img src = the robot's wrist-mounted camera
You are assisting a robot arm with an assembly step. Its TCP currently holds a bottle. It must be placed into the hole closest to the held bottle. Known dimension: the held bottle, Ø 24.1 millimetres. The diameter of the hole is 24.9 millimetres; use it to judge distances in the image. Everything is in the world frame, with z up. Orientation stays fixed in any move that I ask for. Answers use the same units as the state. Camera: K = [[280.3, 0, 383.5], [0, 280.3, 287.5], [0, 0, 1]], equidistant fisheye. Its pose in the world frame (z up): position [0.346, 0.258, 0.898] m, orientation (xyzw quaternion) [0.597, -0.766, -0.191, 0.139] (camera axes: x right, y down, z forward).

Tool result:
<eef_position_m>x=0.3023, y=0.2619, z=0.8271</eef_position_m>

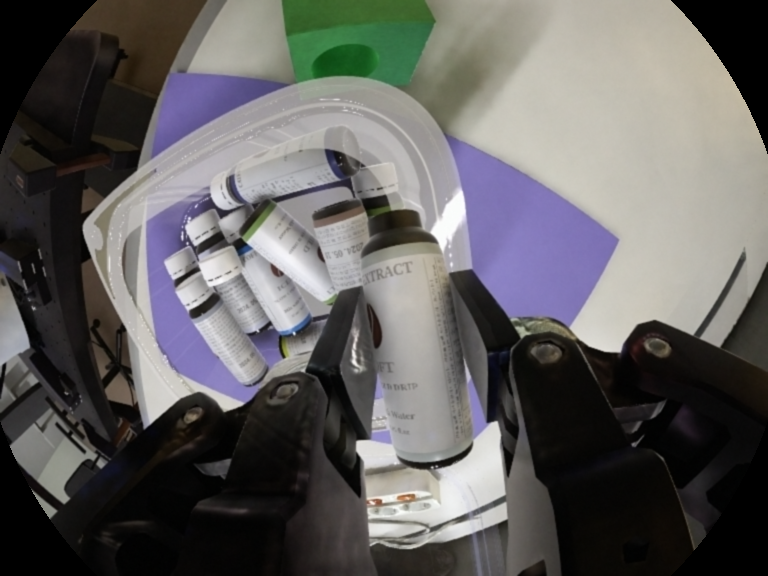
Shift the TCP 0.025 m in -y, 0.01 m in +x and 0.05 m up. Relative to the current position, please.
x=0.0100, y=-0.0250, z=0.0500

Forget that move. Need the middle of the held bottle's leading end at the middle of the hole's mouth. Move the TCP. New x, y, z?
x=0.3592, y=0.2649, z=0.8028
